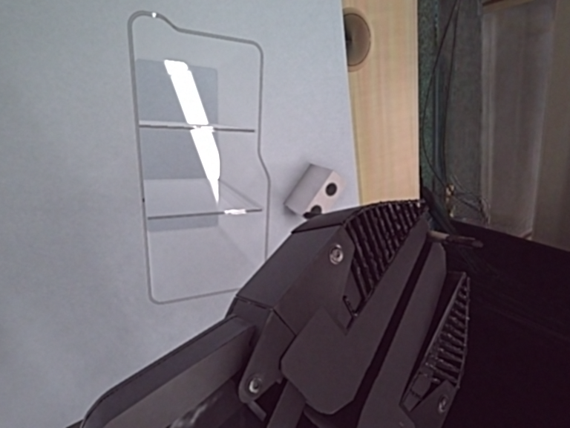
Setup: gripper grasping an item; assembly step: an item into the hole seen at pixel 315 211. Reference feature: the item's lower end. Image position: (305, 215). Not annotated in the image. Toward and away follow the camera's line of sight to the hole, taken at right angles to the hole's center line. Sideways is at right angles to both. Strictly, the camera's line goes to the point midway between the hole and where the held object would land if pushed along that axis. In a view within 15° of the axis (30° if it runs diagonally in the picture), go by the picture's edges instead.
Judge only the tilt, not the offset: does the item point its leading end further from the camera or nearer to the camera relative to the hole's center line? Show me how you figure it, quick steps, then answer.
Leading end at (305, 215)
50 mm back along its center line: (336, 220)
If it were straight, that would be at (341, 236)
The difference has a component of 11.1 px nearer to the camera
At about 1.17 px/mm, that's 11.1 / 1.17 = 9.5 mm
Its back end leans asin(9.5 / 50) = 11° that way, so its leading end points further from the camera
=> Further

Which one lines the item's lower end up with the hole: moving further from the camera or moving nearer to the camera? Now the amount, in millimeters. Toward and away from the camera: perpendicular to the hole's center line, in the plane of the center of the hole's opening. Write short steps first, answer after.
Leading end at (305, 215), hole at (315, 211)
Gap along the axis ≈ 0.7 mm
Pushed straight in, it lands at (305, 214)
Its miss has a component of 7.8 px nearer to the camera
Scale that way ≈ 1.01 px/mm
Offset = 7.8 / 1.01 = 7.7 mm
=> 7.7 mm further

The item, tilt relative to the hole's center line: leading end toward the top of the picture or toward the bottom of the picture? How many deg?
9° down

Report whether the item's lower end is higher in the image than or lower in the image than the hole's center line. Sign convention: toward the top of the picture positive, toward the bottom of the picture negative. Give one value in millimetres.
-6.6

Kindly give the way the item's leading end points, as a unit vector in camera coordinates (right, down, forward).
[-0.34, -0.07, 0.94]
